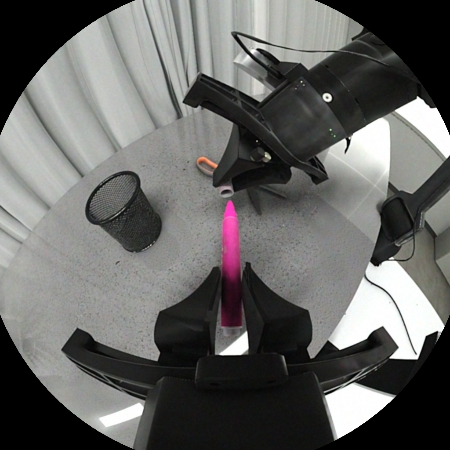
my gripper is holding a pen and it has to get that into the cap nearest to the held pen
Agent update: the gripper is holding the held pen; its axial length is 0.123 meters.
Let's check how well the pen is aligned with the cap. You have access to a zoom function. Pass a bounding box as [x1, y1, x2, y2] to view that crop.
[180, 150, 280, 250]
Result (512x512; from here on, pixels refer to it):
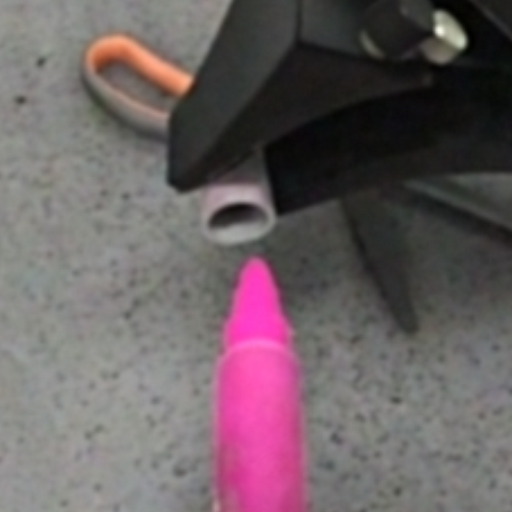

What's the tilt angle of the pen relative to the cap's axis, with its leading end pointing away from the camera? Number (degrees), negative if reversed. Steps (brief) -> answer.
If it were straight, the pen would be seen about 54° from end-on
It's seen about 48° from end-on
Its back end leans 54 - 48 = 6° toward the camera, so its leading end points away from the camera
Answer: 6

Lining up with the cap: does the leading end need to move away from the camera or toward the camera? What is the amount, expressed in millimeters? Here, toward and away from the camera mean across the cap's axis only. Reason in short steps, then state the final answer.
Leading end at (255, 261), cap at (238, 221)
Gap along the axis ≈ 10.4 mm
Pushed straight in, it lands at (248, 221)
Its miss has a component of 1.0 px away from the camera
Scale that way ≈ 3.04 px/mm
Offset = 1.0 / 3.04 = 0.3 mm
Answer: Toward, 0.3 mm

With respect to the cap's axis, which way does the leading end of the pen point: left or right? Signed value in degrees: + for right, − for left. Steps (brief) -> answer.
Leading end at (255, 261)
50 mm back along its center line: (260, 488)
If it were straight, that would be at (295, 497)
The difference has a component of 32.9 px left
At about 5.98 px/mm, that's 32.9 / 5.98 = 5.5 mm
Its back end leans asin(5.5 / 50) = 6° that way, so its leading end points right
Answer: 6
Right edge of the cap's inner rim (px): (268, 216)
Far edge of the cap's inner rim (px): (241, 240)
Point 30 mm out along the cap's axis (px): (258, 346)
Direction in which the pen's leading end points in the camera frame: [0.00, -0.83, 0.56]
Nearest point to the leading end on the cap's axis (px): (244, 262)
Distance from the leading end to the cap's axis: 2.2 mm
